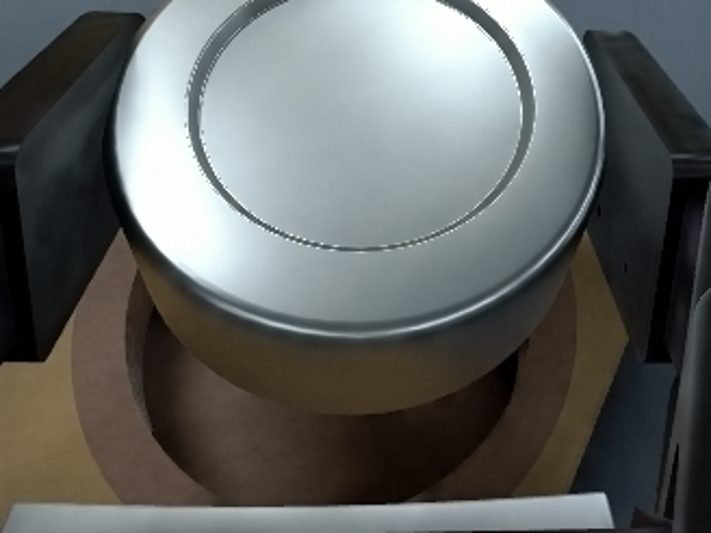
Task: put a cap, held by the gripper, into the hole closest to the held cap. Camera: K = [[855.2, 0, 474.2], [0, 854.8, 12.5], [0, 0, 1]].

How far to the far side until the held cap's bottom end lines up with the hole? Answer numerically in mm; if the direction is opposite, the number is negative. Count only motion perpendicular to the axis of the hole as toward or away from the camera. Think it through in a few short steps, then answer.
Bottom at [363, 189], hole at [334, 295]
Gap along the axis ≈ 22.1 mm
Pushed straight in, it lands at [362, 265]
Its miss has a component of 27.4 px to the far side
Scale that way ≈ 6.38 px/mm
Offset = 27.4 / 6.38 = 4.3 mm
Answer: -4.3

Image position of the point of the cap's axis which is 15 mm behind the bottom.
[364, 125]

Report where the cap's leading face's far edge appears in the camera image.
[358, 26]

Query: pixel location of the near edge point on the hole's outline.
[335, 520]

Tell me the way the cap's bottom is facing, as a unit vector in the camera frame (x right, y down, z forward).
[-0.11, 0.66, 0.74]

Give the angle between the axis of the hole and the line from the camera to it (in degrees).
24°

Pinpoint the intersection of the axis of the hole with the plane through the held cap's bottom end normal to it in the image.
[331, 220]

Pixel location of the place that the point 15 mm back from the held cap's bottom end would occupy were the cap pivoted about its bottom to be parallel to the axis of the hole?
[364, 124]
